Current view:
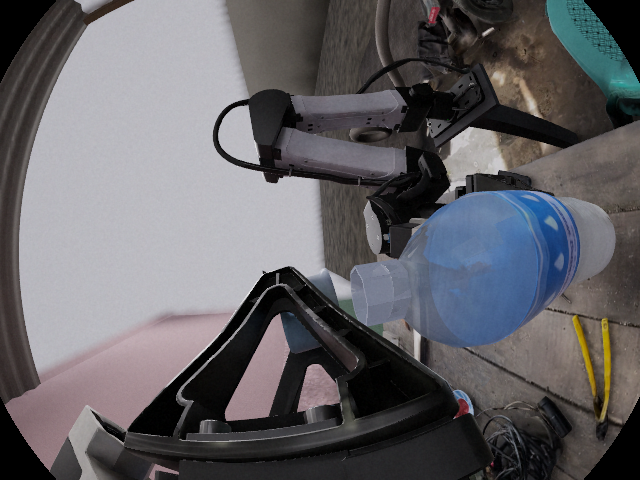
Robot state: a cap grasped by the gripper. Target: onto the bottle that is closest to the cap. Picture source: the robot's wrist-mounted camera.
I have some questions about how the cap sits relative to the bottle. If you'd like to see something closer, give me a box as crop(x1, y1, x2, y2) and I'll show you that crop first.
crop(240, 230, 400, 390)
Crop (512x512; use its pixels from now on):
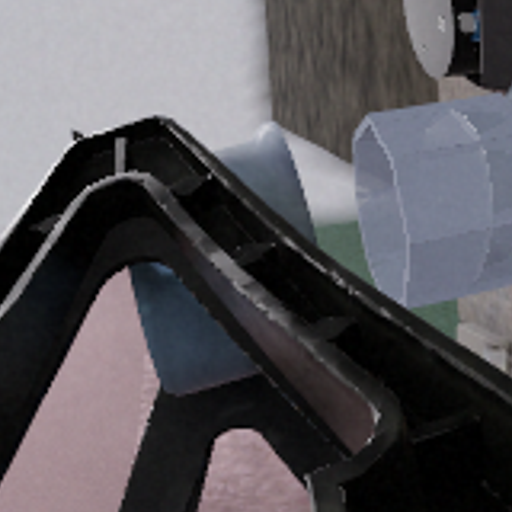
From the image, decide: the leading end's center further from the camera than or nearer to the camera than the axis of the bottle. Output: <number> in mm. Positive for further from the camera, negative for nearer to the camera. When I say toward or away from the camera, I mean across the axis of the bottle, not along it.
-2.2
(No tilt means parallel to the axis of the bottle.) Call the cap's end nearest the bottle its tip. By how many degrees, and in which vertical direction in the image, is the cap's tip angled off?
5° up
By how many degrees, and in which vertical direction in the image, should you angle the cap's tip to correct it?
5° down
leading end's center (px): [299, 243]
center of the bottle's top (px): [377, 215]
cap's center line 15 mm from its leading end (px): [187, 268]
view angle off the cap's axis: 83°
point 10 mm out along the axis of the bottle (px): [305, 226]
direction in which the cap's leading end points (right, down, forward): [0.97, -0.20, 0.12]
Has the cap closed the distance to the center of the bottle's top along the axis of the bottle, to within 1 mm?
no
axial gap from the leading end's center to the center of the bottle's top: 11.4 mm
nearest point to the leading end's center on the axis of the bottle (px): [295, 227]
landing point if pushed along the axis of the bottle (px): [383, 230]
